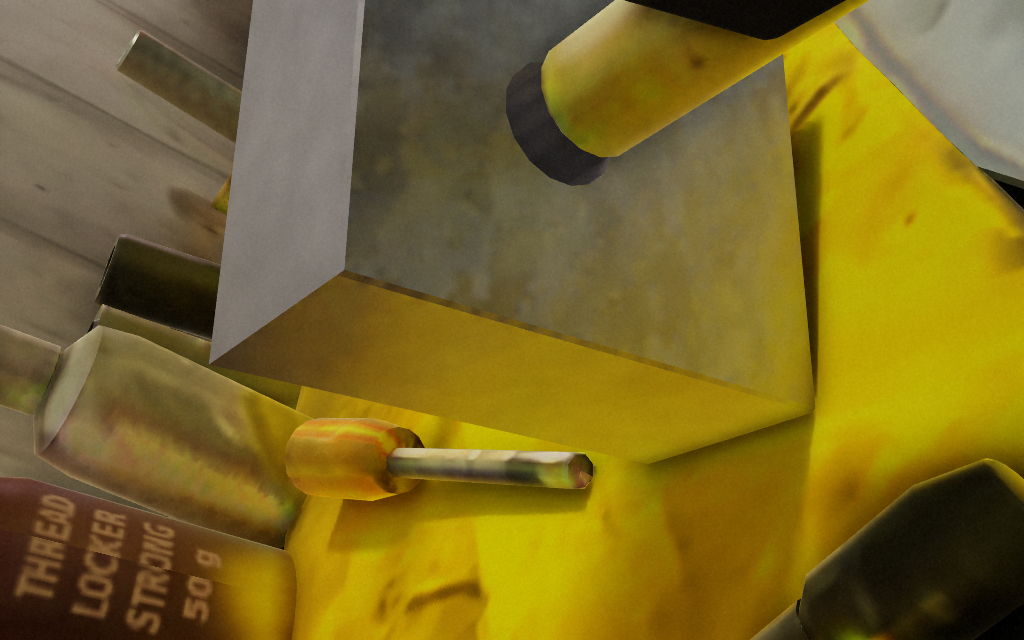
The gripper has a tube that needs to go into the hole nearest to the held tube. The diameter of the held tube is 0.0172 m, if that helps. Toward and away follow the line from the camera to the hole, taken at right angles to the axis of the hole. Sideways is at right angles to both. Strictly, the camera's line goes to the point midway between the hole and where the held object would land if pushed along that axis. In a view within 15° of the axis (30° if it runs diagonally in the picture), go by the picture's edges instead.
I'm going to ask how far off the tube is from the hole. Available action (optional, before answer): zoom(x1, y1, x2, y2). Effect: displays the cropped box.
zoom(460, 0, 770, 310)
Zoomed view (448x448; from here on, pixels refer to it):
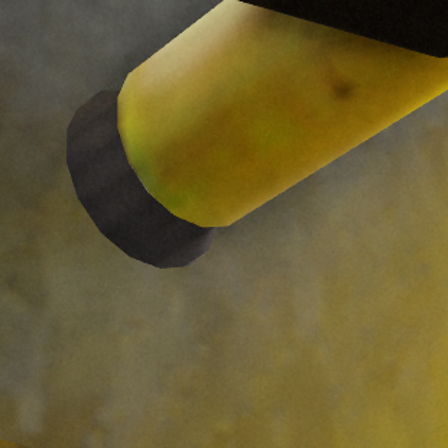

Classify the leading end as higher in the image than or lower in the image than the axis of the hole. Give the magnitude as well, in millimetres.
higher, 0.3 mm

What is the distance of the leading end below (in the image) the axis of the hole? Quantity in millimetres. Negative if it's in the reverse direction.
-0.3

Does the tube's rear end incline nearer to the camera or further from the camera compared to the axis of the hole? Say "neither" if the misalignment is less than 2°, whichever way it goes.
neither

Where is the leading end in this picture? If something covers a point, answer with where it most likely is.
(183, 146)

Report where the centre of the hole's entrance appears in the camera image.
(144, 178)

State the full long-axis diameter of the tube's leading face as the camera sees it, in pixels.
181 px

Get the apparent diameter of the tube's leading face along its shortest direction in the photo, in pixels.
114 px

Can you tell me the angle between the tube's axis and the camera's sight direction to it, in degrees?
51°

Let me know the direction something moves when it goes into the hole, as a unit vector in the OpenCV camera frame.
[-0.59, 0.30, 0.75]

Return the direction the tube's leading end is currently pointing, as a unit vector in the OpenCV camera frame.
[-0.60, 0.31, 0.74]

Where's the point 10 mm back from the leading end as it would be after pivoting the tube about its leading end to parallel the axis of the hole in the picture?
(253, 98)

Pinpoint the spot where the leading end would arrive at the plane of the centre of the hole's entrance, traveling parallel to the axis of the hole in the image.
(143, 175)
